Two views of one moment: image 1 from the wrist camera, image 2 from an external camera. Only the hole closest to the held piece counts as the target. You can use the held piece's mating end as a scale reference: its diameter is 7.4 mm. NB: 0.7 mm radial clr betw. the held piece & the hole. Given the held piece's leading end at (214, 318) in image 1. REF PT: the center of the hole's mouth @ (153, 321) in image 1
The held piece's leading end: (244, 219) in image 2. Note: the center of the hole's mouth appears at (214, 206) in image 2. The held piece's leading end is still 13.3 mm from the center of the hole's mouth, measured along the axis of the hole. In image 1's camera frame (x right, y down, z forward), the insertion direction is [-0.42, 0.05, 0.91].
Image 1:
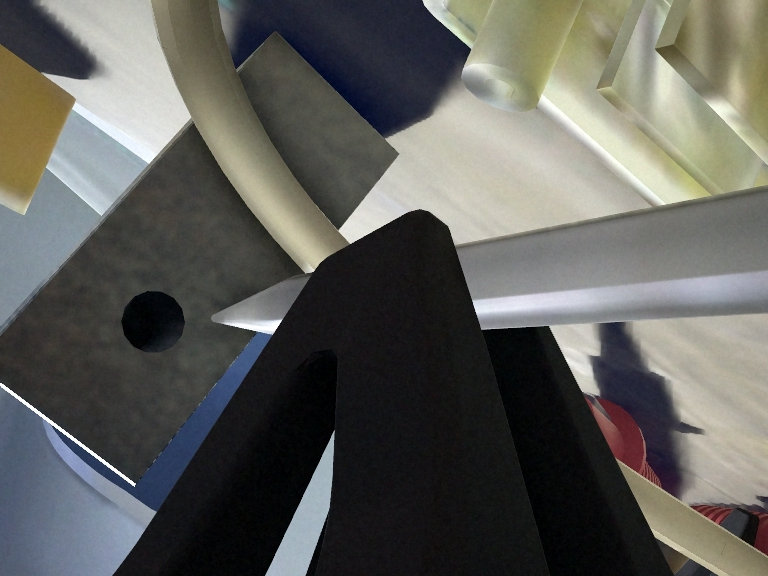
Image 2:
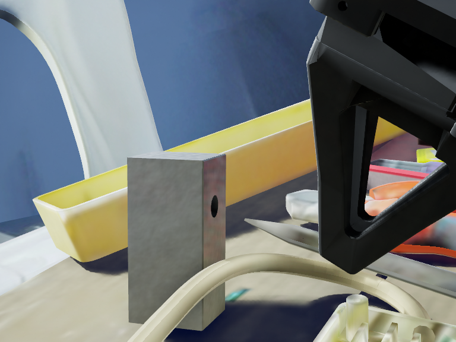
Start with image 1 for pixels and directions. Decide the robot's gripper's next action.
Swing the held piece's back end 14 deg to the left and 2 deg toward the bottom of the picture, pivoting on its leading end. Shift the held piece 5.3 mm to the left. Then push it straight in.
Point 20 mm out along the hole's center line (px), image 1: (185, 319)
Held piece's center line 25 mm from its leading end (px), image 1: (327, 304)
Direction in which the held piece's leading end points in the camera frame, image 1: [-0.63, 0.09, 0.77]
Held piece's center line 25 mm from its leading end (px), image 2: (306, 238)
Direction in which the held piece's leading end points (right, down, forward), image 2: [-0.87, -0.25, 0.42]
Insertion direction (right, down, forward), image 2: [-0.95, -0.04, 0.30]
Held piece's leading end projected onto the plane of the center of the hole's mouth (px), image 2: (211, 217)
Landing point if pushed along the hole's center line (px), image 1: (191, 320)
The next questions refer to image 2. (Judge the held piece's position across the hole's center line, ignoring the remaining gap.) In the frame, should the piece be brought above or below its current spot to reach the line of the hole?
Above
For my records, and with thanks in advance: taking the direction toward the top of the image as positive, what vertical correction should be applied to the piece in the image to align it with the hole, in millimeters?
+4.2 mm
